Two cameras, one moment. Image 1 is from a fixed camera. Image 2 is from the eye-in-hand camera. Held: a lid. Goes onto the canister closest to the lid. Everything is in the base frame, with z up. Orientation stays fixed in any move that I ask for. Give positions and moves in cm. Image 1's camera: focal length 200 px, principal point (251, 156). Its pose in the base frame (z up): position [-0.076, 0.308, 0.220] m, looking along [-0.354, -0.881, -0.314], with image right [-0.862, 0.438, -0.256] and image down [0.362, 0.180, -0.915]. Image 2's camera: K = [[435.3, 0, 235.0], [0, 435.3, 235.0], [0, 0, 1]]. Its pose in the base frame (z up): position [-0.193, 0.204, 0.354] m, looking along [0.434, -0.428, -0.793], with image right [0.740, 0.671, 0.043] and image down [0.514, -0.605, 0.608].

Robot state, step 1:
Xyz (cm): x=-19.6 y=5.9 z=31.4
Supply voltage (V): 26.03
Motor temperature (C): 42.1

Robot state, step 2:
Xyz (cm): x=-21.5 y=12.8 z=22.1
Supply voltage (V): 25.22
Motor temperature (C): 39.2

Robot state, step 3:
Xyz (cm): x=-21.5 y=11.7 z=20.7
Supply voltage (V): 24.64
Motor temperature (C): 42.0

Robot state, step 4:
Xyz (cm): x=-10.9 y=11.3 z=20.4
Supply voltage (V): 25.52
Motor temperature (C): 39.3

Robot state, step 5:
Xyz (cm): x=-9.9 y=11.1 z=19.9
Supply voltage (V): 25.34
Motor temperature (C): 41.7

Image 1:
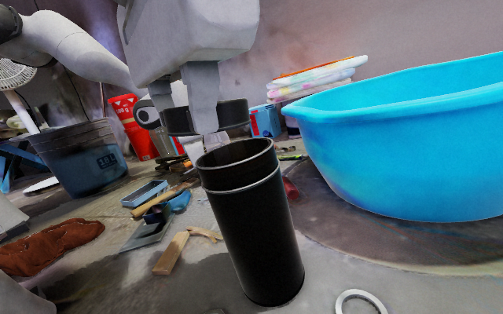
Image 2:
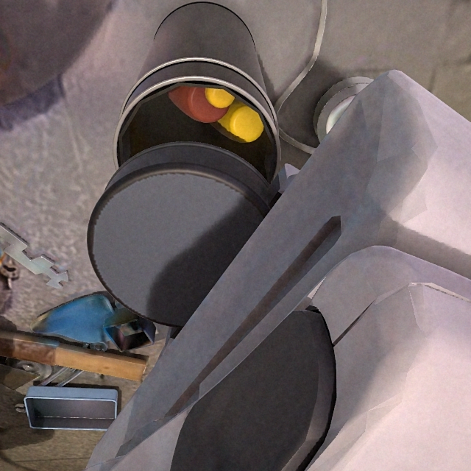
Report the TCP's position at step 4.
x=-10.9 y=11.3 z=20.4
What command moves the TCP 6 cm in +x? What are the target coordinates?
x=-3.9 y=11.1 z=19.9
